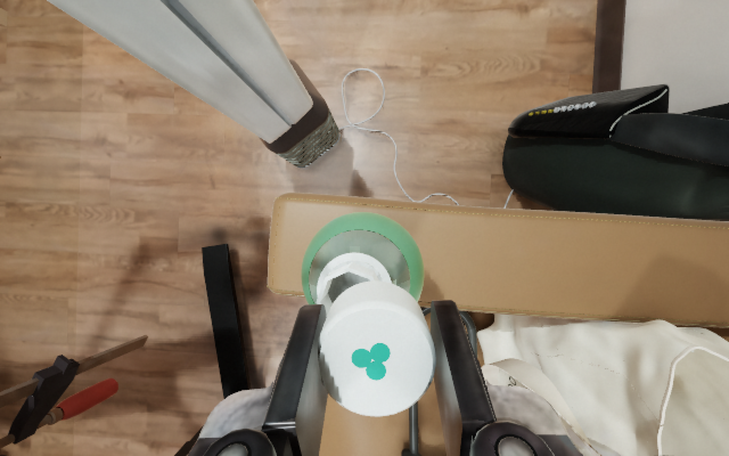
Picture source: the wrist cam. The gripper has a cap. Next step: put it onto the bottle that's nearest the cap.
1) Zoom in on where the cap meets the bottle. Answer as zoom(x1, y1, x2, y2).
zoom(260, 240, 450, 430)
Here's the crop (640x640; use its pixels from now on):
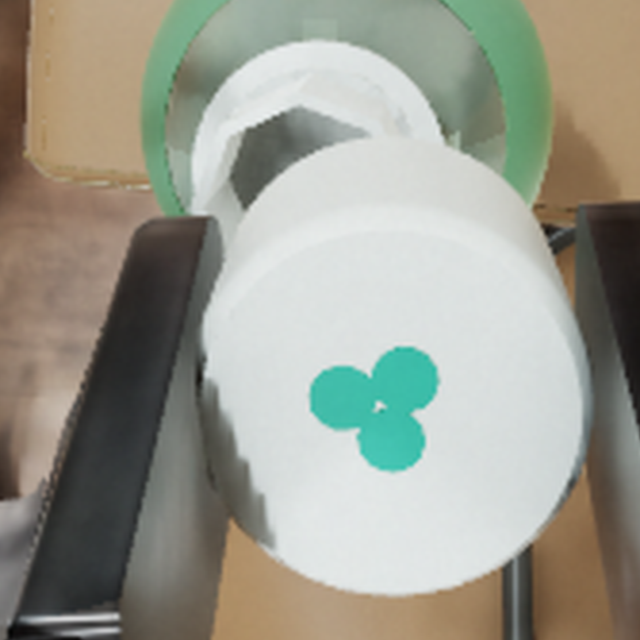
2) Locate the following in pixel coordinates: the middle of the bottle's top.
(301, 205)
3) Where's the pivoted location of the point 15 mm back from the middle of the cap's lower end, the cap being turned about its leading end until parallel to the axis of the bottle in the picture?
(385, 367)
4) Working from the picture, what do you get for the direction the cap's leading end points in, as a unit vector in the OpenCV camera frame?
[0.03, -0.12, 0.99]
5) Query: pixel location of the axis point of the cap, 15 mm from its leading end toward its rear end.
(389, 386)
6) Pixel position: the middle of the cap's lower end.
(389, 301)
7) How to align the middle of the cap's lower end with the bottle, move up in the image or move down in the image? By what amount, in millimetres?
up, 3.3 mm
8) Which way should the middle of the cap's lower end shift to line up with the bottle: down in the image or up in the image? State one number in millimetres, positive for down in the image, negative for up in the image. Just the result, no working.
-3.3
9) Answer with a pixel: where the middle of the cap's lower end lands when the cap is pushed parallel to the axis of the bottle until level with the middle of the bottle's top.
(393, 236)
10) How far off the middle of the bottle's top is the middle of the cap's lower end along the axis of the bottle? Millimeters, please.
Can't tell exactly from nearly end-on: roughly 14 to 27 mm. A look from the side would settle it.
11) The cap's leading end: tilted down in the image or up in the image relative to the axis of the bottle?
up
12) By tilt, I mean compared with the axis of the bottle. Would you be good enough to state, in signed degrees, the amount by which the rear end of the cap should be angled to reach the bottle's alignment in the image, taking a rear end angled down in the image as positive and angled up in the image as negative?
-6°
